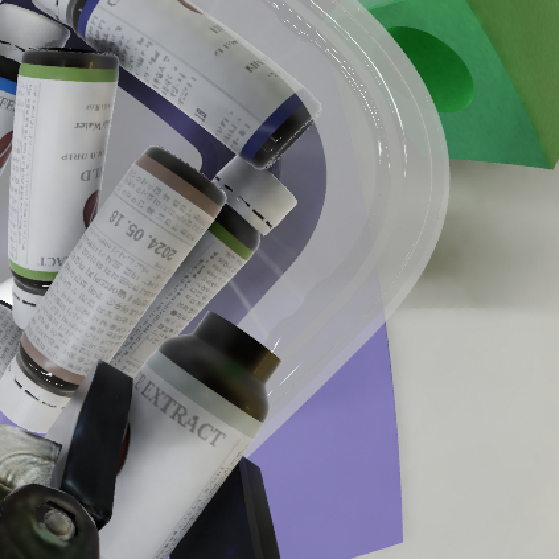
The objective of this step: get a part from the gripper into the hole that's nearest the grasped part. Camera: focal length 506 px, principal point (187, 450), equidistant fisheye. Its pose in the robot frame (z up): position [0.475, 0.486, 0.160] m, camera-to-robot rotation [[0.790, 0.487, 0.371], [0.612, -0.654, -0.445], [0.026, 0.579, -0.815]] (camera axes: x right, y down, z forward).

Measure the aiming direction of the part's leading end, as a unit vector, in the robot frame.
[-0.01, 0.95, -0.31]
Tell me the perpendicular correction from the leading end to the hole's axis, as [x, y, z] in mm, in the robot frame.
[-1.4, -1.0, -2.8]
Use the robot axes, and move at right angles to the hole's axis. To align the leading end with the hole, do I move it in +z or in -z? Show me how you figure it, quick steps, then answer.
Move right ≈ -2.3 mm, along [0.94, 0.11, 0.31]
Move away from the camera ≈ 2.4 mm, along [0.33, -0.31, -0.89]
z: -2.3 × 0.31 + 2.4 × -0.89 = -2.8 mm
Final answer: -z
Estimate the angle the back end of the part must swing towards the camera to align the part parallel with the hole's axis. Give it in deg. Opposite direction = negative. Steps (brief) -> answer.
If it were straight, the part would be seen about 84° from end-on
It's seen about 86° from end-on
Its back end leans 86 - 84 = 2° away from the camera, so its leading end points towards the camera
Final answer: 2
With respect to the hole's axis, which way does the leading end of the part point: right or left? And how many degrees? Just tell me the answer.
0°
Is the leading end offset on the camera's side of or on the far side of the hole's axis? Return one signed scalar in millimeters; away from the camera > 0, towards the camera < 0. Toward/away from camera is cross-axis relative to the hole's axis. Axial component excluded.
-2.4
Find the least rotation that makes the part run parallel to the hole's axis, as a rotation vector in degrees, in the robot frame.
[-1, 0, 0]
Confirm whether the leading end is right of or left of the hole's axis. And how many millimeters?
2.3 mm right
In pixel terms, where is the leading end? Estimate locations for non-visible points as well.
(244, 336)
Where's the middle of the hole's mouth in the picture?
(422, 71)
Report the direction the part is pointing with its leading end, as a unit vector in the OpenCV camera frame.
[0.57, -0.80, -0.17]
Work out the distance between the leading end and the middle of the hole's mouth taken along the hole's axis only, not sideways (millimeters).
74.2
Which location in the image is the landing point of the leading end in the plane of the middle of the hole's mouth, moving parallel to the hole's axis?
(434, 72)
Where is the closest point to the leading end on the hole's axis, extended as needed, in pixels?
(233, 330)
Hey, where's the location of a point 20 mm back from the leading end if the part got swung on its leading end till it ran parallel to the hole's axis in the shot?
(181, 427)
